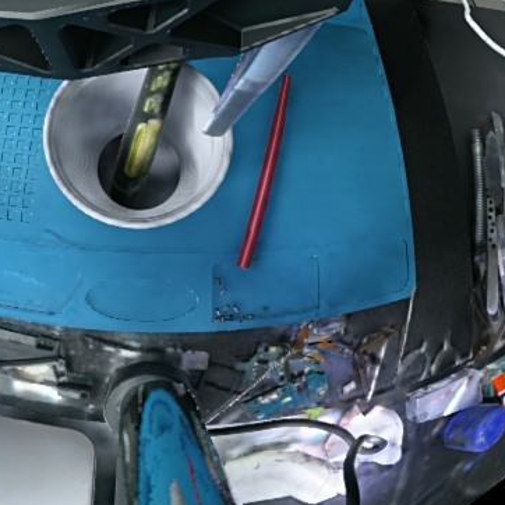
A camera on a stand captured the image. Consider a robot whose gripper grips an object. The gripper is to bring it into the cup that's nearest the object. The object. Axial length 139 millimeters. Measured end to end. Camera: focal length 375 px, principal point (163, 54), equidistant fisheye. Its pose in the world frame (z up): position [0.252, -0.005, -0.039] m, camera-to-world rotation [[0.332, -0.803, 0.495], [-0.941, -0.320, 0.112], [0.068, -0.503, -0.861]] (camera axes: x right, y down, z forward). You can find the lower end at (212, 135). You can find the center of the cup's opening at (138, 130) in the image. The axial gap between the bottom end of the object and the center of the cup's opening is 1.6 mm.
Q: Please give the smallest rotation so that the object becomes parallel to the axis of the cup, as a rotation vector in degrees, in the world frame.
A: [-1, 0, 0]

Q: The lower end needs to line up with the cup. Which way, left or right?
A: Left

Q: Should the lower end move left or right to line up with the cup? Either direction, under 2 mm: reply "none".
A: Left

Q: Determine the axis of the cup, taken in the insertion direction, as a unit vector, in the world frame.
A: [0.00, 0.00, -1.00]

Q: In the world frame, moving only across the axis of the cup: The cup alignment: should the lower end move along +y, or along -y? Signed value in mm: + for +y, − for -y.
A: +26.0

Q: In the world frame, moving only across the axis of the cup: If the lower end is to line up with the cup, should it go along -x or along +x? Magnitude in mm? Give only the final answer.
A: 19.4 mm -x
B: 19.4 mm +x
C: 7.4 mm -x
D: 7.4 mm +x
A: C
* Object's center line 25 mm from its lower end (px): (229, 109)
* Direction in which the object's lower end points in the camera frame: [-0.09, 0.50, 0.86]
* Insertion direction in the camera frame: [-0.07, 0.50, 0.86]
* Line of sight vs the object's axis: 21°
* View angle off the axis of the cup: 19°
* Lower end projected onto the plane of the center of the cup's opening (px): (212, 136)
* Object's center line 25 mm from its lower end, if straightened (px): (228, 109)
